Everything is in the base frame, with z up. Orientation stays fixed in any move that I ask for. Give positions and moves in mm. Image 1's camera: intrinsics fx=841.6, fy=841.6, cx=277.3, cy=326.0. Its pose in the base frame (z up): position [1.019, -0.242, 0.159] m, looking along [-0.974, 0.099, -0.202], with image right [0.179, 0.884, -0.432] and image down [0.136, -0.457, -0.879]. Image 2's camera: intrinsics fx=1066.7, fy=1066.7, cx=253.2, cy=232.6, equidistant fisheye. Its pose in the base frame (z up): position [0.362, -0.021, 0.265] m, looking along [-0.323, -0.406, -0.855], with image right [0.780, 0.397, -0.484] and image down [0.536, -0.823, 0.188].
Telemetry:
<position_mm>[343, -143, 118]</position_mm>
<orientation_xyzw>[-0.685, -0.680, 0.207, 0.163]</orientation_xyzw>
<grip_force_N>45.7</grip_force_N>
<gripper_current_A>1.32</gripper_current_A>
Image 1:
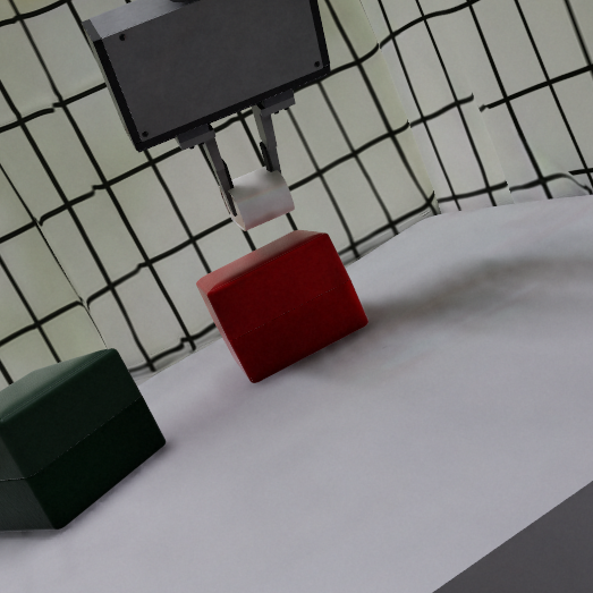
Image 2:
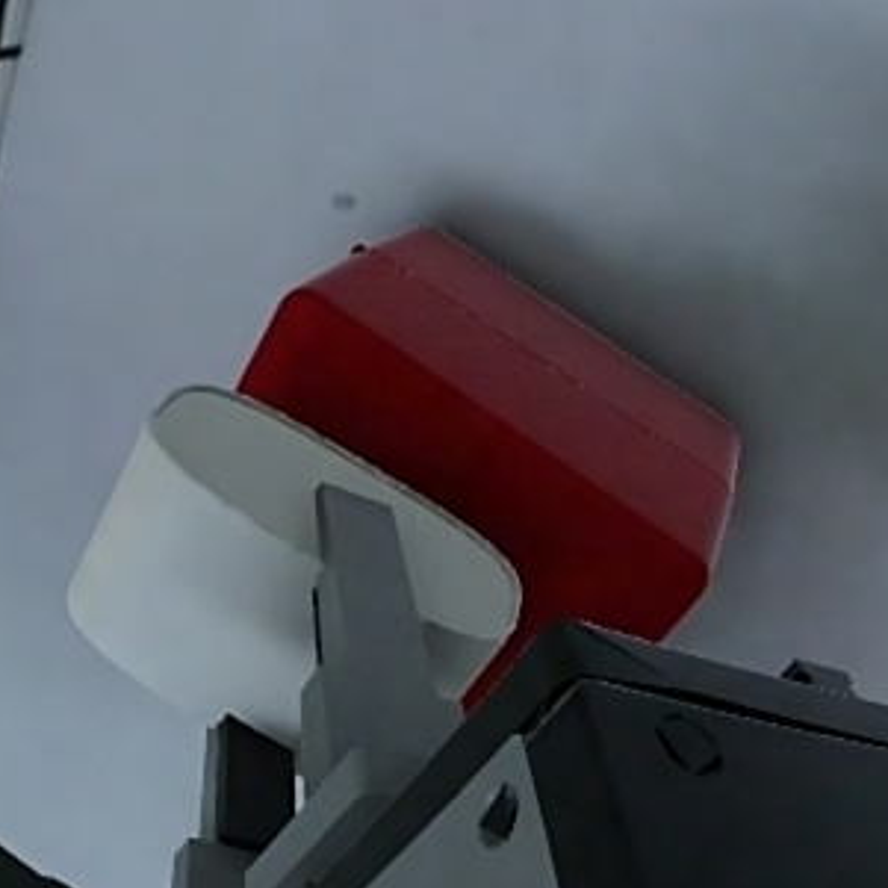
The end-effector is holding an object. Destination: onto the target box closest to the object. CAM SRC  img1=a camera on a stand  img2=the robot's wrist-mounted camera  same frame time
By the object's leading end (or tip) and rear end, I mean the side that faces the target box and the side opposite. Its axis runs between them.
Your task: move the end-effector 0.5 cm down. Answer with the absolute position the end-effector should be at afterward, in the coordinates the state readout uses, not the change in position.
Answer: [343, -143, 113]
